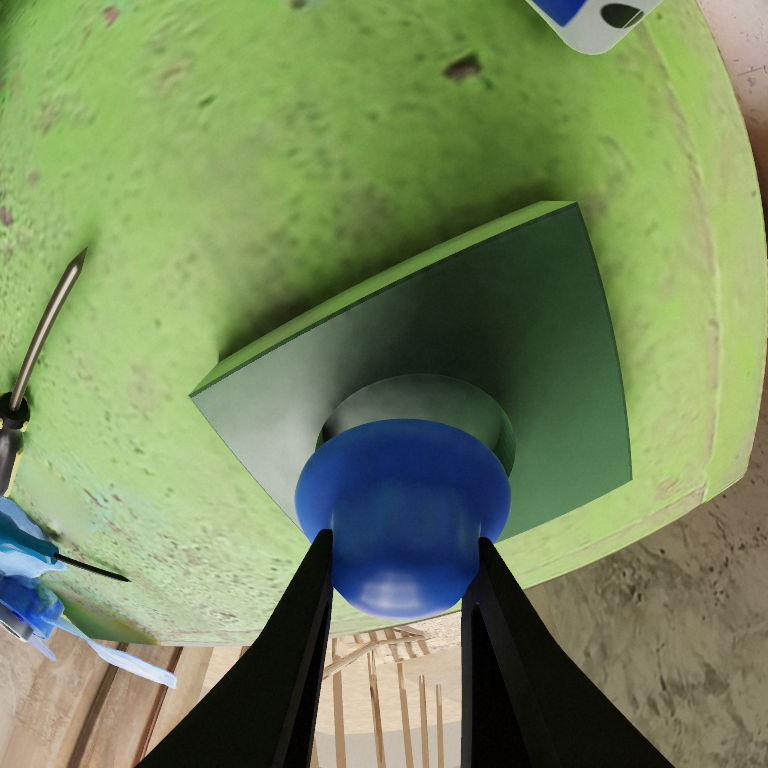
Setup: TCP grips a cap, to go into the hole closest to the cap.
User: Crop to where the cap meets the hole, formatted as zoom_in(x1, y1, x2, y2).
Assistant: zoom_in(180, 260, 590, 670)
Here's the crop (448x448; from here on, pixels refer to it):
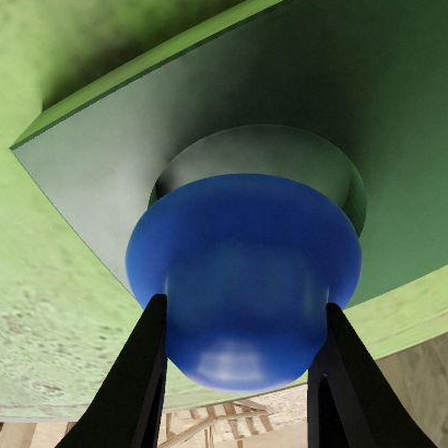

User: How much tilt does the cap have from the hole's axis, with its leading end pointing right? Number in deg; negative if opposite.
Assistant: 2

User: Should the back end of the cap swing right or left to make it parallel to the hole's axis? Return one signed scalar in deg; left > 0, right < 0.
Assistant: -2

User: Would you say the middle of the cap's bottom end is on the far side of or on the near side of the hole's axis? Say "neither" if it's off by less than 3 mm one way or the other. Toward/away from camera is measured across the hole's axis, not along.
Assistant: neither

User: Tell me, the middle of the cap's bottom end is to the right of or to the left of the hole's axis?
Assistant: left

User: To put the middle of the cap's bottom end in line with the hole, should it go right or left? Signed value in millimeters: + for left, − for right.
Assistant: -4.9

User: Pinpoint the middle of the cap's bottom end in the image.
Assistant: (243, 272)

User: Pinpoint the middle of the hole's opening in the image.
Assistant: (258, 225)

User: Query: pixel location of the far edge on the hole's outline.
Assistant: (264, 297)

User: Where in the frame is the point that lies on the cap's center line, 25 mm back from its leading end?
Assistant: (243, 360)

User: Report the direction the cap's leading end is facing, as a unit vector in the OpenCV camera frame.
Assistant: [0.04, -0.45, 0.89]

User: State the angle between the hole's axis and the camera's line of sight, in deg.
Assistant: 39°

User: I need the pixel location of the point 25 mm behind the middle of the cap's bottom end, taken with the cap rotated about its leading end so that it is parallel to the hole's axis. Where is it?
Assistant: (249, 360)

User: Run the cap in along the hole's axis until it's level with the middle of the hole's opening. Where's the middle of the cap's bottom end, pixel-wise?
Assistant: (240, 229)
